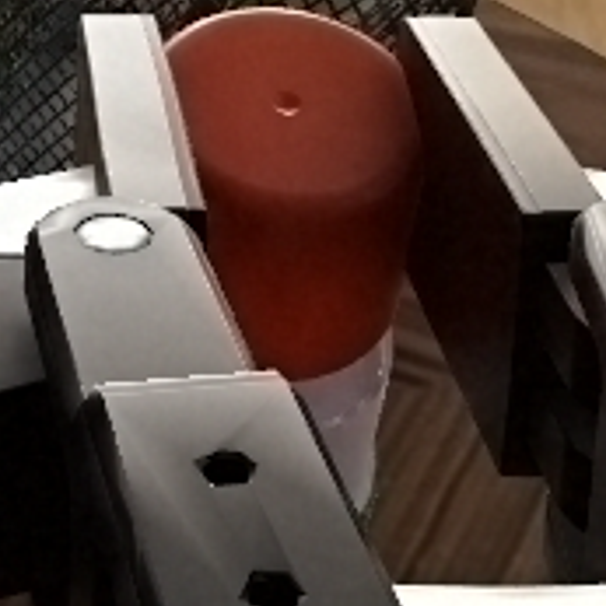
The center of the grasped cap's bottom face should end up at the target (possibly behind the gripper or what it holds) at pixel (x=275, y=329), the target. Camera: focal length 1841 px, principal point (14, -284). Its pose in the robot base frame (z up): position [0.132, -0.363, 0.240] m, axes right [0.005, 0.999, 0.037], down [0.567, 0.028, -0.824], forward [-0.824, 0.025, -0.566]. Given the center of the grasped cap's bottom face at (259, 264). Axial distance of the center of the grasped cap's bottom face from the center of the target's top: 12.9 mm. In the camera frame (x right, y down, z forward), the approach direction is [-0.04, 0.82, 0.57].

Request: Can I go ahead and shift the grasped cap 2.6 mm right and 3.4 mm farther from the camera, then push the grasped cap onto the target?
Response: Yes. It's already straight, so go ahead.
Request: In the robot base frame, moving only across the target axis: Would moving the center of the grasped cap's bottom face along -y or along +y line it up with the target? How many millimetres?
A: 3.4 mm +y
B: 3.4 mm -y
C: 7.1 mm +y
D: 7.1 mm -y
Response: A
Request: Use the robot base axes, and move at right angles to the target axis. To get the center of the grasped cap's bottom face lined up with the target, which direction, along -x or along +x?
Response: -x
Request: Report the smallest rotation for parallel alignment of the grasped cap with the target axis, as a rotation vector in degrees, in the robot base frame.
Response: [0, 0, 0]
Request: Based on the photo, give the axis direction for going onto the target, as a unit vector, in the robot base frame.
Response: [0.00, 0.00, -1.00]
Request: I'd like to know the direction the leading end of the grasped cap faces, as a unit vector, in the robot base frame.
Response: [0.00, 0.00, -1.00]
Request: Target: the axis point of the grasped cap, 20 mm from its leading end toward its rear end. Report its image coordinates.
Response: (285, 114)
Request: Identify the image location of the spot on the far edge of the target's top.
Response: (291, 238)
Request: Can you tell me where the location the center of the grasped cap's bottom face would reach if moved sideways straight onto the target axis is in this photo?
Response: (291, 242)
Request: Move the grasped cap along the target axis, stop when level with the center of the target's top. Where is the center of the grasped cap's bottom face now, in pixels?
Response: (244, 350)
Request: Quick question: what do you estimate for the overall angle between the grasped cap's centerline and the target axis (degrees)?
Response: 0 degrees
